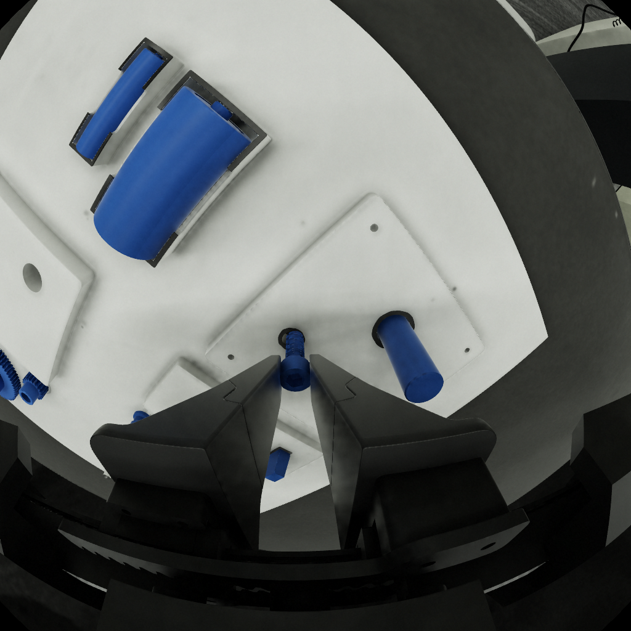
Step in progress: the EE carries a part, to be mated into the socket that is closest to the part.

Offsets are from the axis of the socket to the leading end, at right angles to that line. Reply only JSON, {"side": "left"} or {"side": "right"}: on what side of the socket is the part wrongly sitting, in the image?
{"side": "right"}
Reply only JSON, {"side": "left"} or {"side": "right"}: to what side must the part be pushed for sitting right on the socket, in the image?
{"side": "left"}
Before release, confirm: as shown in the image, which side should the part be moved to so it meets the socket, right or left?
Left
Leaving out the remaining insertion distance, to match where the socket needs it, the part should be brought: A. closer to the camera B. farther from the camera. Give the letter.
B
